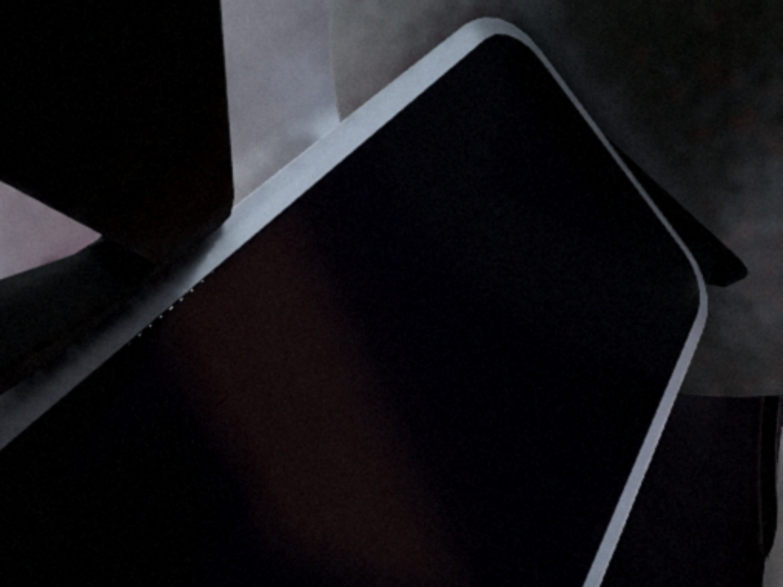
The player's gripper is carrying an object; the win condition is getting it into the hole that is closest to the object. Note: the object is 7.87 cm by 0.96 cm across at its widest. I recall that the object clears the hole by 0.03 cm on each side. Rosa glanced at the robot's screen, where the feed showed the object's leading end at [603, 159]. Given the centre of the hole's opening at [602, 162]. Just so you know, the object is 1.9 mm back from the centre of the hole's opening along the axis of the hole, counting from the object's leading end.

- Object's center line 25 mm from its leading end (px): [556, 225]
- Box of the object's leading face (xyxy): [507, 32, 694, 270]
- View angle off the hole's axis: 37°
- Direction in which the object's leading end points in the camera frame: [0.55, -0.63, 0.55]
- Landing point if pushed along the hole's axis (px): [606, 154]
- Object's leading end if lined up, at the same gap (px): [599, 166]
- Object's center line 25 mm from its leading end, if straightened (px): [557, 228]
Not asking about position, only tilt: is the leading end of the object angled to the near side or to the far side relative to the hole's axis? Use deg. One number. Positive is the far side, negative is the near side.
1
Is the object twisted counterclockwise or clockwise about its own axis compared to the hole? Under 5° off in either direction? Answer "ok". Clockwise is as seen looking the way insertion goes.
Clockwise
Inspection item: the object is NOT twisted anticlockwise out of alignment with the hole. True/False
True
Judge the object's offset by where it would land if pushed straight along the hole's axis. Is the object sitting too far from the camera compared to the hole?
No
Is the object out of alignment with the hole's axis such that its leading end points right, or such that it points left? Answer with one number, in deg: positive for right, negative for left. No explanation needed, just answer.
1
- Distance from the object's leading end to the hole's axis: 2 mm
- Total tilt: 2°
